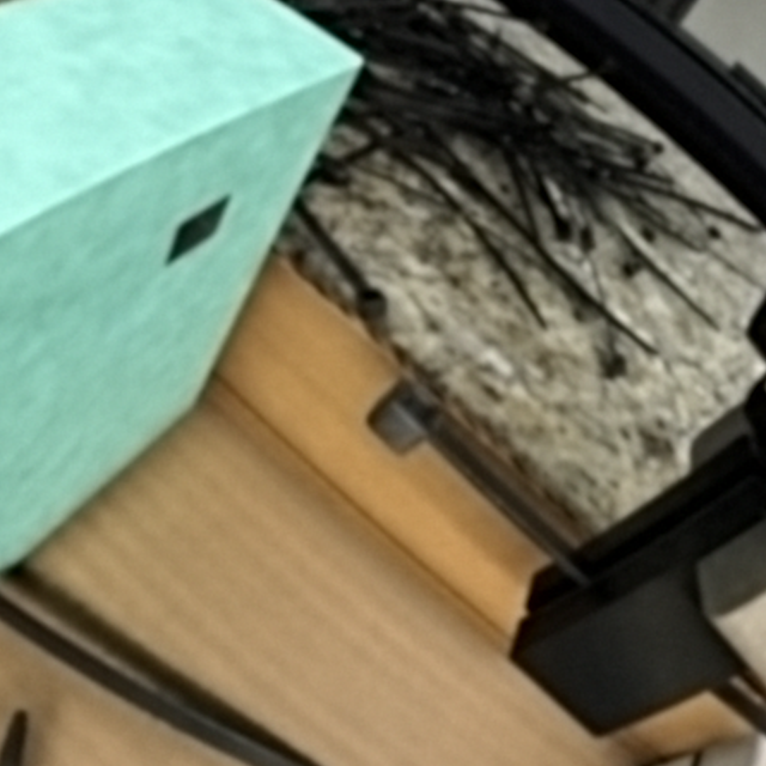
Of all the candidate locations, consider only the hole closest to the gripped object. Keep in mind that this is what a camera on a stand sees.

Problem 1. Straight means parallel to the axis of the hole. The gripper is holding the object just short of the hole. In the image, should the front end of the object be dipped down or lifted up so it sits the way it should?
down
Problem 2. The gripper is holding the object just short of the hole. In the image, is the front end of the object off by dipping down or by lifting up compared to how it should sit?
up
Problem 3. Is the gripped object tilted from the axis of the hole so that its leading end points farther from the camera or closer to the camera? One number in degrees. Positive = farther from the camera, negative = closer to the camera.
-2.2
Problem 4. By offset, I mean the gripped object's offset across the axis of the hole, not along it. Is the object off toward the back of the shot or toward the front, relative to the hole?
Toward the back
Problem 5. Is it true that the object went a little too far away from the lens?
Yes
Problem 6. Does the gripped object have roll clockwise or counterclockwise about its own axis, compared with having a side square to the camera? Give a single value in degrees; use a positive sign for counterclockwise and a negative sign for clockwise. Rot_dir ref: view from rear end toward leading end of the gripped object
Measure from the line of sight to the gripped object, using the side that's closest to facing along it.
31.5
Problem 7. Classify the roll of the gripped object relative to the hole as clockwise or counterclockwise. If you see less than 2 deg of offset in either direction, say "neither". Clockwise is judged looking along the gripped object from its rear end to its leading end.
clockwise
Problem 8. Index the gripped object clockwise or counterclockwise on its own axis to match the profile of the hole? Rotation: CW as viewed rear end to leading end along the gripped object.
counterclockwise
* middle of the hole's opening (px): (198, 229)
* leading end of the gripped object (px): (382, 395)
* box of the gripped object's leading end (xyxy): [359, 370, 404, 421]
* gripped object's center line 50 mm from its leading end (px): (649, 638)
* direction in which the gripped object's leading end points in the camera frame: [-0.73, -0.67, 0.11]
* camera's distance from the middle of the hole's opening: 8.2 cm
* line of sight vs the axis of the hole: 70.1 deg
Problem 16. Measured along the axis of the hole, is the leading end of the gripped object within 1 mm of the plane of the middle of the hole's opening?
no
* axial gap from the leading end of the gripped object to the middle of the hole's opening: 29.7 mm
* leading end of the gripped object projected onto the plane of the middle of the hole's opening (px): (200, 241)
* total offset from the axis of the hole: 3.5 mm
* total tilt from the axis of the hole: 3.8 deg
